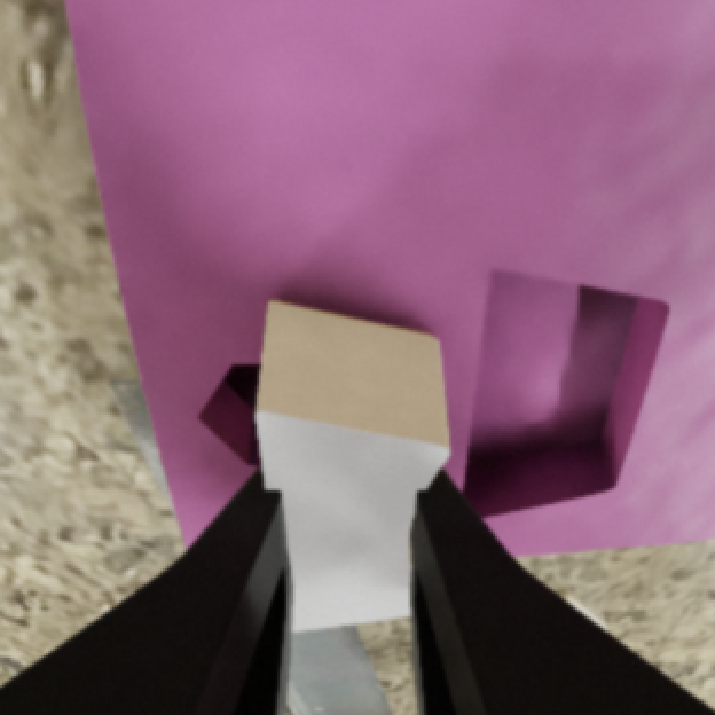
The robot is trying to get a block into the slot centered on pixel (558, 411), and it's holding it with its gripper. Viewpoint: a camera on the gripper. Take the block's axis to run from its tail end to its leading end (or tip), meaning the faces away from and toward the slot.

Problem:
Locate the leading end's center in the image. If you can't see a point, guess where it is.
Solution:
[356, 433]
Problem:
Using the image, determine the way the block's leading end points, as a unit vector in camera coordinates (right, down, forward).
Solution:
[-0.02, -0.58, 0.82]
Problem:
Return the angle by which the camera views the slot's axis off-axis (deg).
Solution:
50
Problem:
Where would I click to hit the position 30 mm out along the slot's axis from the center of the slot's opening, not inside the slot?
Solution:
[600, 598]
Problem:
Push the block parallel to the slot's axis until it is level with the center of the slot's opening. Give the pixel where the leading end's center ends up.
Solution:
[356, 428]
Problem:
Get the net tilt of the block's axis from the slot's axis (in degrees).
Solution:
1
